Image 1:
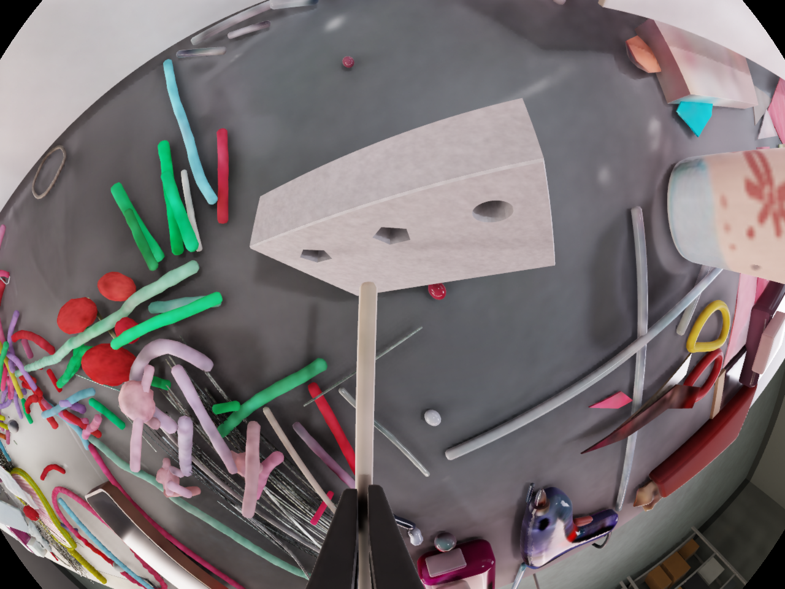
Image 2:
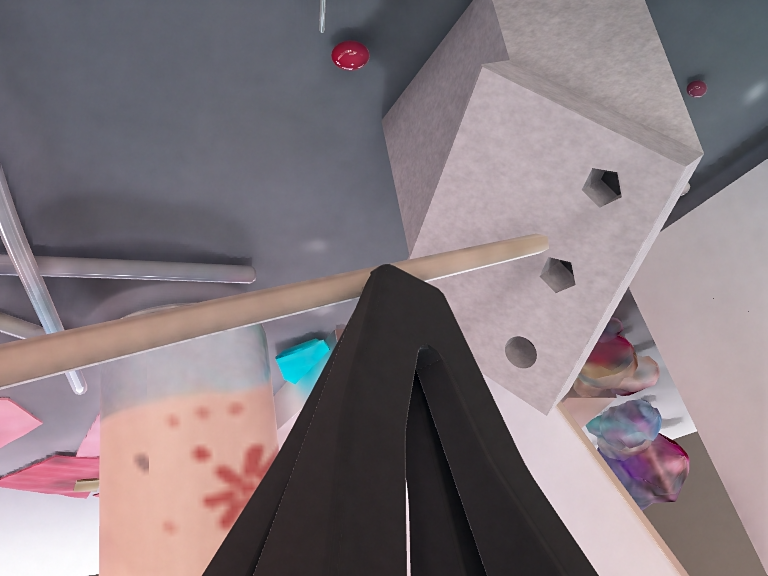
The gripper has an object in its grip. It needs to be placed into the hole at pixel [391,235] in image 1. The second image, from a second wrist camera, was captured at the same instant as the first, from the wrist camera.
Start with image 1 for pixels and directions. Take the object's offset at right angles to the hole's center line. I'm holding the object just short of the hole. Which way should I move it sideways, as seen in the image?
Right.

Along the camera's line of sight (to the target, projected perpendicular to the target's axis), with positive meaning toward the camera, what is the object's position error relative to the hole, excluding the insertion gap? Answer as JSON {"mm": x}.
{"mm": -9.0}

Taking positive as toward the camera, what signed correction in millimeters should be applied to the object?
+9.0 mm

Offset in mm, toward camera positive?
-9.0 mm

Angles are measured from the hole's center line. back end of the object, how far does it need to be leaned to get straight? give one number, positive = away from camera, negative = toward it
-9°

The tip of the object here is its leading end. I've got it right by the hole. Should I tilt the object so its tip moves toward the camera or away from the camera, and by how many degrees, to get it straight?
Tip away from the camera, 9°
